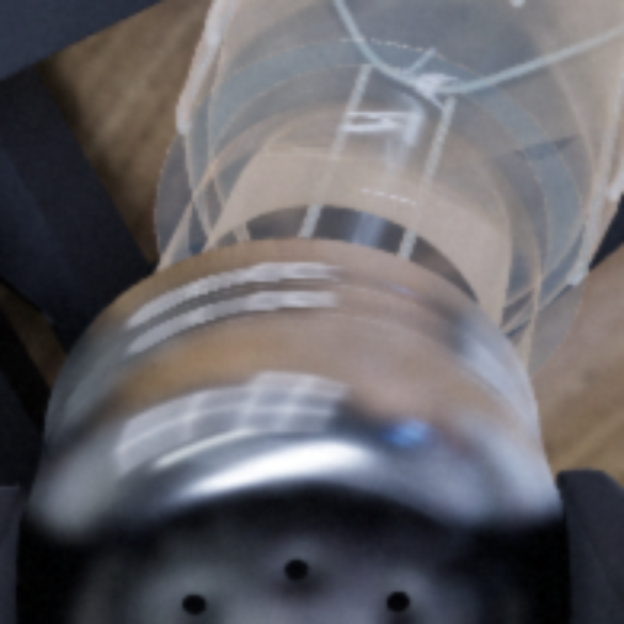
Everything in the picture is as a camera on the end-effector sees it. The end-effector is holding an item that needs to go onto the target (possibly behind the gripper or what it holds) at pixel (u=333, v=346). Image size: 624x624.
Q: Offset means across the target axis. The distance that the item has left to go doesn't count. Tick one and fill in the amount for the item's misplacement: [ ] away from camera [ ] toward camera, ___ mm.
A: Toward camera, 3.9 mm
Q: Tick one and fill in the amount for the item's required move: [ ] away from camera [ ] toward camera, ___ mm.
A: Away from camera, 3.9 mm
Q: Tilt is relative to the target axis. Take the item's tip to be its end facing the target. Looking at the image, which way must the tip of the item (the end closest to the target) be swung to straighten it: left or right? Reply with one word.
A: right
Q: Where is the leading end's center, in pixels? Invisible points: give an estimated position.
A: (292, 448)
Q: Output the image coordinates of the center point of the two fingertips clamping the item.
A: (293, 555)
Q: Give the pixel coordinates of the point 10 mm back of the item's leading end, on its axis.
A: (294, 550)
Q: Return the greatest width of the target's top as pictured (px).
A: 390
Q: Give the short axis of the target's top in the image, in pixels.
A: 318
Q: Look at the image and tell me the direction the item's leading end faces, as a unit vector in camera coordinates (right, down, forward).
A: [-0.03, -0.40, 0.92]
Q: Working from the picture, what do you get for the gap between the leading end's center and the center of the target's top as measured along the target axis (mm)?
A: 18.2
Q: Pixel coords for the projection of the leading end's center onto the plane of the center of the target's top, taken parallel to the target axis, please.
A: (341, 304)
